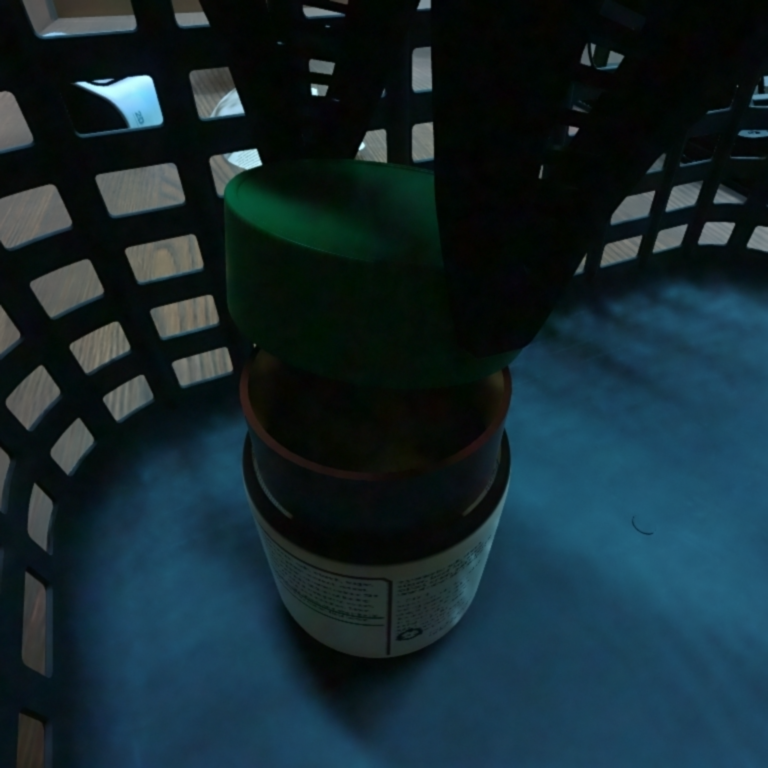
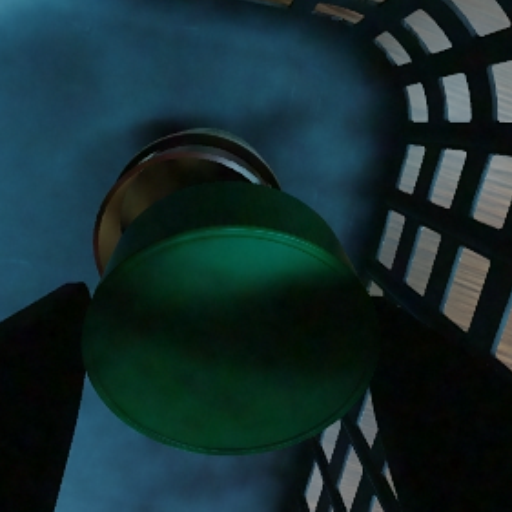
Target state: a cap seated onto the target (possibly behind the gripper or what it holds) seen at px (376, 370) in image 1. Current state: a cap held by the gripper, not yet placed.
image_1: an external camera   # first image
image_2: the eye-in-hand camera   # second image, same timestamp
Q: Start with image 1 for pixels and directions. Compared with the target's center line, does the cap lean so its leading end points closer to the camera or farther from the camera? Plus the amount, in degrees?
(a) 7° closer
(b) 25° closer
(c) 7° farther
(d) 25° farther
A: a
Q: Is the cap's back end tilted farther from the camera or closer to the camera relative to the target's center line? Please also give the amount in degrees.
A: farther, 7°
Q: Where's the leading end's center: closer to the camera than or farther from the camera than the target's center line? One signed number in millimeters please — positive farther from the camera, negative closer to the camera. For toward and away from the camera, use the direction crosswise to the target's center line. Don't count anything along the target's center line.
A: 15
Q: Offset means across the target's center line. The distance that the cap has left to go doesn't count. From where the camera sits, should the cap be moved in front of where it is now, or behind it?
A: in front
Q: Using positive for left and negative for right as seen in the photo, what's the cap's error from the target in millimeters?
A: -1 mm
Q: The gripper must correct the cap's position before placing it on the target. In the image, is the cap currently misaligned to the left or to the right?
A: To the right
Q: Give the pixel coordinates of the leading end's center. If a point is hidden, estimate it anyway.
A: [380, 301]
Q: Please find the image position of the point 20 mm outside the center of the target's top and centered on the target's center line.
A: [375, 293]
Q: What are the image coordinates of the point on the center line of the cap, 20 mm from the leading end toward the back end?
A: [391, 215]
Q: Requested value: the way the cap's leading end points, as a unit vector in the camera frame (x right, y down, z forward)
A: [-0.13, 0.80, 0.58]
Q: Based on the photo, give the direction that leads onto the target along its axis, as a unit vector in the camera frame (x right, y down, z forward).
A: [0.00, 0.73, 0.68]
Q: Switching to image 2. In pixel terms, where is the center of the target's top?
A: [189, 249]
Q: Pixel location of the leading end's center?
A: [228, 292]
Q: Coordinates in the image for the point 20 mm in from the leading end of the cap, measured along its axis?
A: [230, 348]
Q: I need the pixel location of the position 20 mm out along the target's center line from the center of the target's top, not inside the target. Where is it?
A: [180, 279]
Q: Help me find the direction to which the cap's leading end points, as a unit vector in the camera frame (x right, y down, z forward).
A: [0.00, -0.36, 0.93]
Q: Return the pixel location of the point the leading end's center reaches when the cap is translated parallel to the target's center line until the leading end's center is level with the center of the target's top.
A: [228, 279]
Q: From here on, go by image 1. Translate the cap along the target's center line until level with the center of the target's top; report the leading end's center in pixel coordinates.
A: [380, 329]
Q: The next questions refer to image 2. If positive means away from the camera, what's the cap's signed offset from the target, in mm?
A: +8 mm
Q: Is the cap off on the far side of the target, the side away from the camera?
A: Yes
